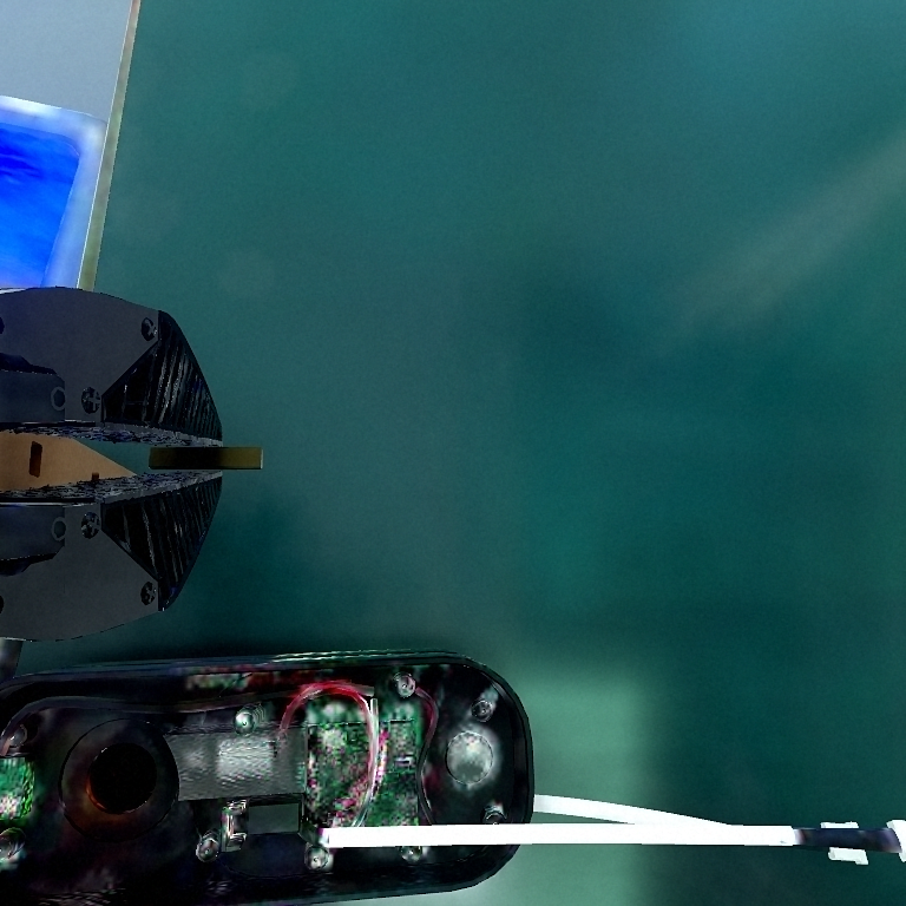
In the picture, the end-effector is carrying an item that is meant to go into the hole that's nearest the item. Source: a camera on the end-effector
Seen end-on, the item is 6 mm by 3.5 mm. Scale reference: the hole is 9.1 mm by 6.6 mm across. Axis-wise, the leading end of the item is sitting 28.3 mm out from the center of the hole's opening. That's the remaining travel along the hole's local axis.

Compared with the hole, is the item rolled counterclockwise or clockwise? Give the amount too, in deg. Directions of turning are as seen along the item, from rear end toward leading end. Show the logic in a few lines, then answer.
Across its leading end, its midline runs from (149,468) to (151,447)
Matched to the hole, that would run from (149,468) to (151,447)
So it's rolled about 0°
Answer: 0°

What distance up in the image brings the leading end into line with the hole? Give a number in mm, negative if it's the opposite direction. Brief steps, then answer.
Leading end at (150,458), hole at (35,459)
Gap along the axis ≈ 28.3 mm
Pushed straight in, it lands at (41,457)
Its miss has a component of 1.3 px up in the image
Scale that way ≈ 3.72 px/mm
Offset = 1.3 / 3.72 = 0.3 mm
Answer: -0.3

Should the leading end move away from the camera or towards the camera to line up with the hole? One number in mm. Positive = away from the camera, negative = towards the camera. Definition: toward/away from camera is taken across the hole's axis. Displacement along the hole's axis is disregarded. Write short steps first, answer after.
Leading end at (150,458), hole at (35,459)
Gap along the axis ≈ 28.3 mm
Pushed straight in, it lands at (41,457)
Its miss has a component of 5.5 px away from the camera
Scale that way ≈ 1.66 px/mm
Offset = 5.5 / 1.66 = 3.3 mm
Answer: -3.3

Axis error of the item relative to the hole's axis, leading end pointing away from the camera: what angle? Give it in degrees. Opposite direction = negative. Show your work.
If it were straight, the item would be seen about 75° from end-on
It's seen about 75° from end-on
Its rear end leans 75 - 75 = 0°
Answer: 0
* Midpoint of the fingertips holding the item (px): (206,458)
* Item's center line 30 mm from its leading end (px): (261,458)
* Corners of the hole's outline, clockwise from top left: (31,440), (42,445), (39,478), (28,473)
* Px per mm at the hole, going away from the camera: 1.7
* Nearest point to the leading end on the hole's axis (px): (147,459)
